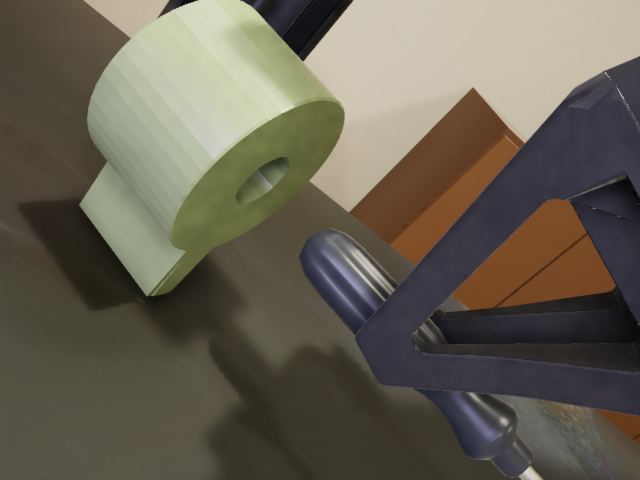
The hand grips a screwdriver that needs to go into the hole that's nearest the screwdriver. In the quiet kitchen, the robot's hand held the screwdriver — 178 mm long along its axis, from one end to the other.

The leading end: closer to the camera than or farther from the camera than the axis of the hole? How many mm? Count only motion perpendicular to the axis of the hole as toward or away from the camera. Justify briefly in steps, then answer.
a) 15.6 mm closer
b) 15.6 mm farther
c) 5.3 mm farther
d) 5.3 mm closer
Leading end at (310, 238), hole at (263, 181)
Gap along the axis ≈ 19.6 mm
Pushed straight in, it lands at (266, 186)
Its miss has a component of 6.6 px farther from the camera
Scale that way ≈ 1.25 px/mm
Offset = 6.6 / 1.25 = 5.3 mm
Final answer: c
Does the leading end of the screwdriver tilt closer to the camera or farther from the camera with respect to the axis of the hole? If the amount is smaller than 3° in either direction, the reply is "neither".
Closer
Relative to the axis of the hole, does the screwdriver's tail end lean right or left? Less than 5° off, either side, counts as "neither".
neither
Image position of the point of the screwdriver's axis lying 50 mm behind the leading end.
(437, 376)
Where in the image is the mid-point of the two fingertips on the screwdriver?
(378, 344)
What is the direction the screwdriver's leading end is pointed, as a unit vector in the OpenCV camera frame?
[-0.67, -0.73, 0.13]
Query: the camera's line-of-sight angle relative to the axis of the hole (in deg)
70°
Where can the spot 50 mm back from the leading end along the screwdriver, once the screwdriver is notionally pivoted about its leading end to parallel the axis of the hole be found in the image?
(433, 383)
